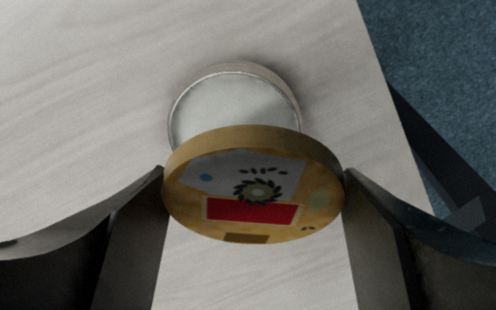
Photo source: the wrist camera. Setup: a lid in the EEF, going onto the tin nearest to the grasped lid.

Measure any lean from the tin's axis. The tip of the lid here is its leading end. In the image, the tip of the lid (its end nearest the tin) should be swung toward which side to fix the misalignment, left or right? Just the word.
right

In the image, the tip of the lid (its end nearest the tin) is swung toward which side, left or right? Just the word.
left

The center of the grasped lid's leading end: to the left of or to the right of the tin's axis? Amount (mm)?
right, 10.6 mm

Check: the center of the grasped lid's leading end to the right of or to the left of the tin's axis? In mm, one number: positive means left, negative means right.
-10.6

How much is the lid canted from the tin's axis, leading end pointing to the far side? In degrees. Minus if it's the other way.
-22

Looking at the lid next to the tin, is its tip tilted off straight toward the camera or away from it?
Its tip is tilted off toward the camera.

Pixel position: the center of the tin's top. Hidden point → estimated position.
(234, 136)

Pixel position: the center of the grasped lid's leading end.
(253, 185)

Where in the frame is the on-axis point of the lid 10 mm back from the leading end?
(252, 206)

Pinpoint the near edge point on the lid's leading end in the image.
(264, 124)

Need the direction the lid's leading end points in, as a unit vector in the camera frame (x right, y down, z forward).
[0.03, -0.78, 0.63]

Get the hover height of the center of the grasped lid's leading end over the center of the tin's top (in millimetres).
42.9 mm

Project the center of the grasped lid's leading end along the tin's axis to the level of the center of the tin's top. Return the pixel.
(255, 137)
